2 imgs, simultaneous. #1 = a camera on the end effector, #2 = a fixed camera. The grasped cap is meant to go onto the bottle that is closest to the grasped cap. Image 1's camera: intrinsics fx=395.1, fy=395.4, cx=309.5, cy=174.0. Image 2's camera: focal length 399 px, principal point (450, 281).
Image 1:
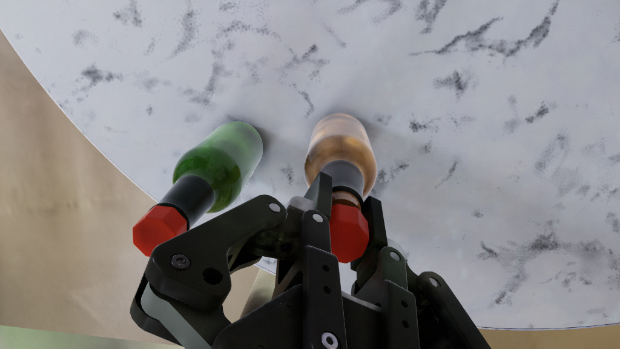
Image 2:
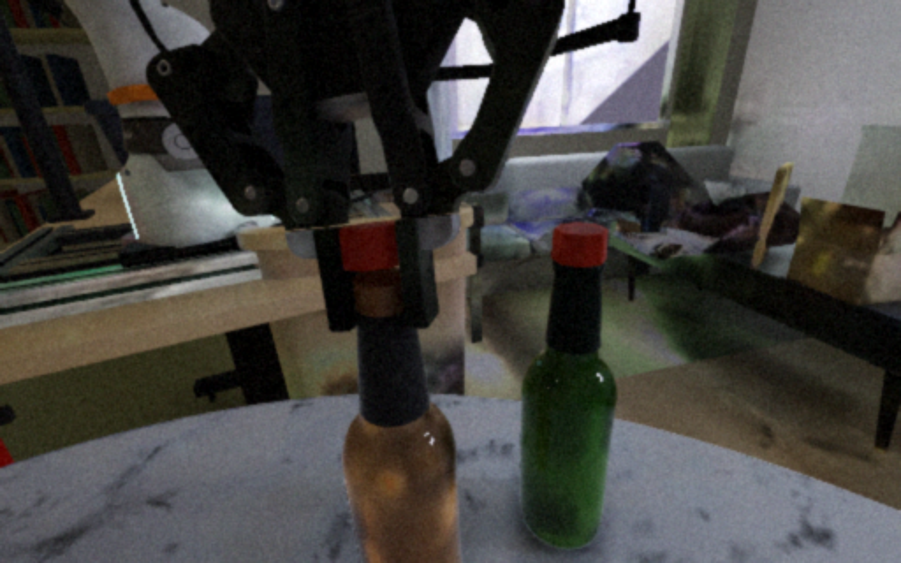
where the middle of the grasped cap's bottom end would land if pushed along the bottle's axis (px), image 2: (379, 275)
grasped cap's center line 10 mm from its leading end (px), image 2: (374, 236)
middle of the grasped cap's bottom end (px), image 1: (341, 225)
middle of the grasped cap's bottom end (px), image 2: (378, 263)
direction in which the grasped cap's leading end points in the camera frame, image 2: [0.10, 0.96, 0.25]
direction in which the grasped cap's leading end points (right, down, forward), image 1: [0.05, -0.45, 0.89]
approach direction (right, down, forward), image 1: [0.06, -0.32, 0.95]
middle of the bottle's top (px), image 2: (381, 276)
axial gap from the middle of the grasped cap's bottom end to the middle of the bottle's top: 4.4 mm
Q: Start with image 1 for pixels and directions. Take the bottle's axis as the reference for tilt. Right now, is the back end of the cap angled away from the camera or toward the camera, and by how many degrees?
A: Away from the camera, 8.5 degrees
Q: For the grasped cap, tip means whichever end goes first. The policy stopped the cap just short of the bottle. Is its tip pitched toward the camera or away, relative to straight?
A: Its tip is pitched toward the camera.
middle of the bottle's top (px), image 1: (341, 218)
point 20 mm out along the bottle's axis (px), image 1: (341, 237)
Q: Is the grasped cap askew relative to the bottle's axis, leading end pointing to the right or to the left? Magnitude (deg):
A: 0.3° left
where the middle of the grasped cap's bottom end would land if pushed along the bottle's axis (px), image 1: (341, 221)
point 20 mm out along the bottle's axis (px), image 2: (374, 222)
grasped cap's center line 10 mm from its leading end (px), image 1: (342, 238)
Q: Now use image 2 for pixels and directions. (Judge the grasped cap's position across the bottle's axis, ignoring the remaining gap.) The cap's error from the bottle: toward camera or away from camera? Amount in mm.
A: Away from camera, 1.7 mm.
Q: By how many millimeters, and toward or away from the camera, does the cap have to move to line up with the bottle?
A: 1.7 mm toward the camera.
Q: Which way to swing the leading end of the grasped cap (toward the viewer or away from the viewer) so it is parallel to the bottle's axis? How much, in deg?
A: 8.3° away
